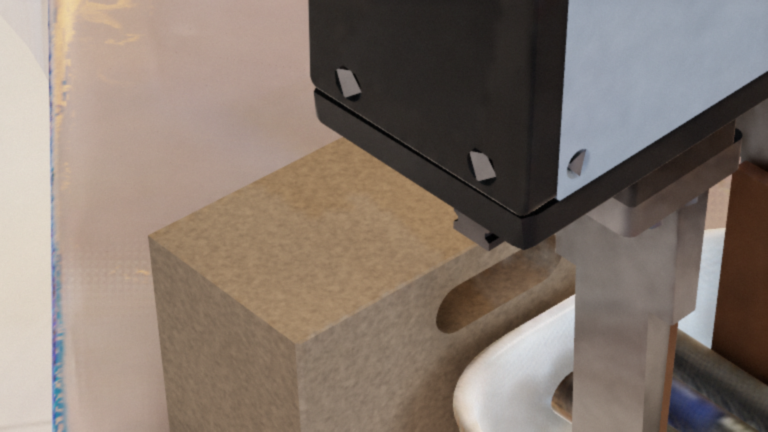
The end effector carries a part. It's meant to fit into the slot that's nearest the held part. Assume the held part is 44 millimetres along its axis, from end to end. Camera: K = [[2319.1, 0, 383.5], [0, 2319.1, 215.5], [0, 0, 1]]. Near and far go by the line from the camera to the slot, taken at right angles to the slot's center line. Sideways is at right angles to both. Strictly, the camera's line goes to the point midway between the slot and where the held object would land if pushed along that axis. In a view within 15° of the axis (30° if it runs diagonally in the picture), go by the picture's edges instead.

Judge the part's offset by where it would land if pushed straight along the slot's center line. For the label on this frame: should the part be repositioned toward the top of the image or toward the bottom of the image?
Top
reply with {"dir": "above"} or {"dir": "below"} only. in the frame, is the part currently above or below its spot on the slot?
{"dir": "below"}
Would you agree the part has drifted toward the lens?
No
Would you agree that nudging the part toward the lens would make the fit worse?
No
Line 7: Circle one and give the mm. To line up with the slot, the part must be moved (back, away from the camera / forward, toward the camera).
Forward, toward the camera, 10.3 mm
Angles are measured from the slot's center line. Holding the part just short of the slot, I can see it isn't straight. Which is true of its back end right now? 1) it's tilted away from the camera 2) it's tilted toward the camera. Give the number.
1
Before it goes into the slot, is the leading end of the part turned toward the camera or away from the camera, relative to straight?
toward
